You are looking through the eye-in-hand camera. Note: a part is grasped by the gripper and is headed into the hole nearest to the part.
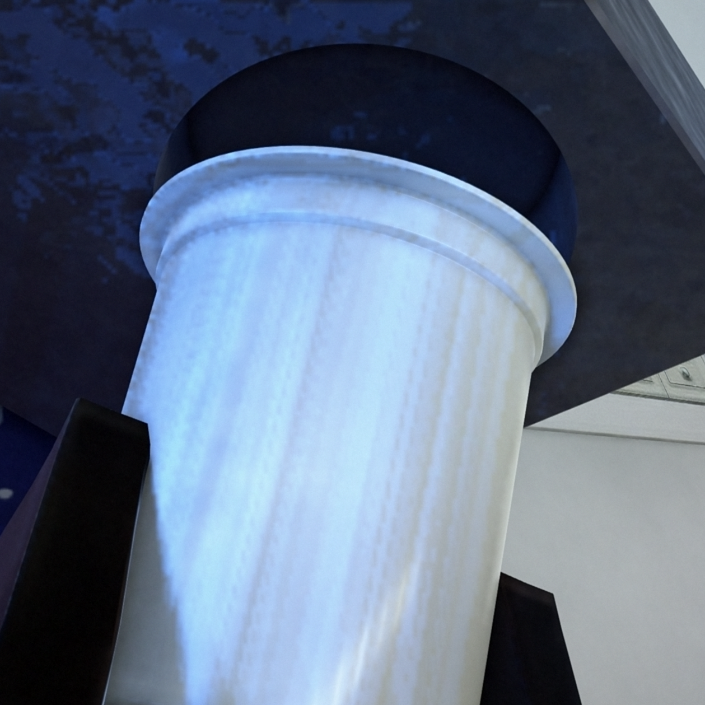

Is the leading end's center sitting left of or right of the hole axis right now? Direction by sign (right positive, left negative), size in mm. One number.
-0.2

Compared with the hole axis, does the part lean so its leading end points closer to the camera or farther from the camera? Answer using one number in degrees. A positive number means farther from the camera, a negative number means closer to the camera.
-16

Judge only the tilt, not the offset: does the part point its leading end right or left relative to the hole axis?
Right

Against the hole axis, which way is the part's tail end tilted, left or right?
Left

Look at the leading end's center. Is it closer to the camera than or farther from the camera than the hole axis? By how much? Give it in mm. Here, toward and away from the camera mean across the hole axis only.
0.3 mm closer

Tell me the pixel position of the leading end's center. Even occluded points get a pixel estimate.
(353, 291)

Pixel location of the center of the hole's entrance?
(361, 239)

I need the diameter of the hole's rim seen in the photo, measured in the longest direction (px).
424

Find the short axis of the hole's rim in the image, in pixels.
330

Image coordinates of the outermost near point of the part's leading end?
(362, 148)

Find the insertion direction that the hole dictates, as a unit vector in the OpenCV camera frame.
[0.09, -0.75, 0.66]

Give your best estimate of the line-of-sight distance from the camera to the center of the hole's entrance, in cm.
10.2 cm

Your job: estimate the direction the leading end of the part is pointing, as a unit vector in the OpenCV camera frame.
[0.20, -0.88, 0.43]

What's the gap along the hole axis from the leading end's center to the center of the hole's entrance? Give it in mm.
9.2 mm

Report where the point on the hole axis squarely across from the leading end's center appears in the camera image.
(354, 293)

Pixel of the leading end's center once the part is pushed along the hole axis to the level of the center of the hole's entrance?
(359, 237)
